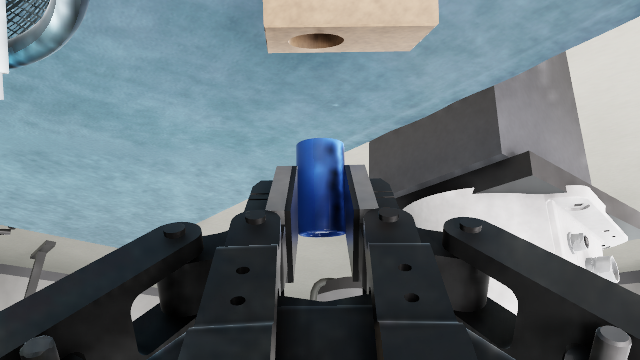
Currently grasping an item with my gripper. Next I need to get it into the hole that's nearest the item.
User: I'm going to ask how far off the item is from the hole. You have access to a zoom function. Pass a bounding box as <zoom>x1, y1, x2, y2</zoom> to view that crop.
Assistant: <zoom>130, 0, 410, 280</zoom>
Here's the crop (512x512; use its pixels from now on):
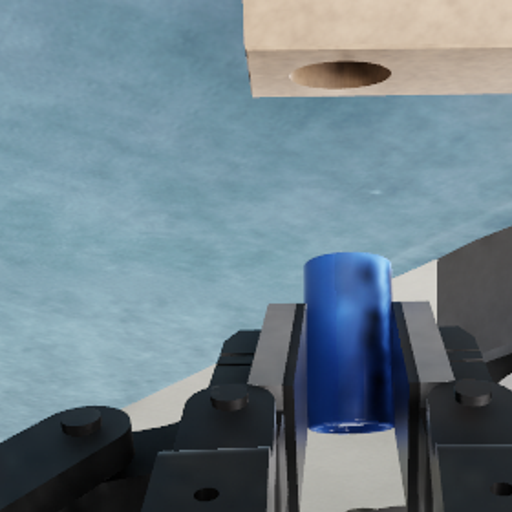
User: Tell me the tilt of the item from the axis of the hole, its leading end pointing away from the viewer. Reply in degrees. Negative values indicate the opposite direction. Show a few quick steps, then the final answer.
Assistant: If it were straight, the item would be seen about 87° from end-on
It's seen about 72° from end-on
Its back end leans 87 - 72 = 15° toward the viewer, so its leading end points away from the viewer
=> 15
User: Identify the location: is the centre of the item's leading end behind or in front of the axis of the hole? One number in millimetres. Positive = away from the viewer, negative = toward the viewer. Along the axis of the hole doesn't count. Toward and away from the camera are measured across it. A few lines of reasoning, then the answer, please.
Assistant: Leading end at [347, 265], hole at [340, 75]
Gap along the axis ≈ 31.8 mm
Pushed straight in, it lands at [341, 91]
Its miss has a component of 15.8 px away from the viewer
Scale that way ≈ 1.48 px/mm
Offset = 15.8 / 1.48 = 10.7 mm
=> 10.7
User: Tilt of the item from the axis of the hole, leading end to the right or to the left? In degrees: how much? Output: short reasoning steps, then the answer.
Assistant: Leading end at [347, 265]
30 mm back along its center line: [351, 428]
If it were straight, that would be at [352, 427]
The difference has a component of 0.9 px to the left
At about 5.54 px/mm, that's 0.9 / 5.54 = 0.2 mm
Its back end leans asin(0.2 / 30) = 0° that way
=> 0°
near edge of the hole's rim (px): [339, 61]
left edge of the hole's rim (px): [289, 77]
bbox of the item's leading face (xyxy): [303, 251, 391, 278]
